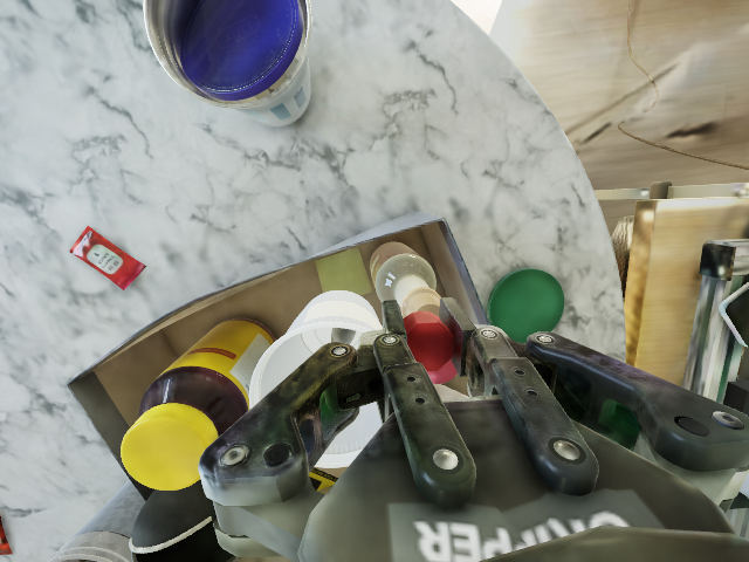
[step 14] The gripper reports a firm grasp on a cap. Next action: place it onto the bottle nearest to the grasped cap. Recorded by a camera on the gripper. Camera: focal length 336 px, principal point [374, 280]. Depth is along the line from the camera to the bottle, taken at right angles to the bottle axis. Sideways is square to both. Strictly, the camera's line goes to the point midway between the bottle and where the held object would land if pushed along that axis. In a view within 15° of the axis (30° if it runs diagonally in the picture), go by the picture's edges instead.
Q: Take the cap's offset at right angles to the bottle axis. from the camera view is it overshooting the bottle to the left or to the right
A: to the left
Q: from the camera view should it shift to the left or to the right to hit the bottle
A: to the right
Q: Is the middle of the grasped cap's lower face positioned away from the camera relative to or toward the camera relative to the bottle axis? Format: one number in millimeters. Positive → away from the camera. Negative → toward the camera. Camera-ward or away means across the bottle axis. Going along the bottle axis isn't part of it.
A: -7.5
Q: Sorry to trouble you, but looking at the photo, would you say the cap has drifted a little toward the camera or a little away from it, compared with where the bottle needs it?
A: toward
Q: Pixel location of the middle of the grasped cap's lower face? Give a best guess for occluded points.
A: [420, 334]
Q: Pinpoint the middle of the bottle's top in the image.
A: [429, 318]
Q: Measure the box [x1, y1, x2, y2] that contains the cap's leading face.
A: [396, 310, 445, 357]
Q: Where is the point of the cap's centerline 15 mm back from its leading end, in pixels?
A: [427, 348]
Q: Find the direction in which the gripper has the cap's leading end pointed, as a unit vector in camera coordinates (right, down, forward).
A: [-0.06, -0.23, 0.97]
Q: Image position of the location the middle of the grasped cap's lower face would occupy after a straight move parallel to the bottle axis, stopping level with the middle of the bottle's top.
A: [410, 315]
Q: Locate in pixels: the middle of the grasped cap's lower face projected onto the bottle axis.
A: [443, 338]
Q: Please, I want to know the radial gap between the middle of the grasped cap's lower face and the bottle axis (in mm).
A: 11.0 mm
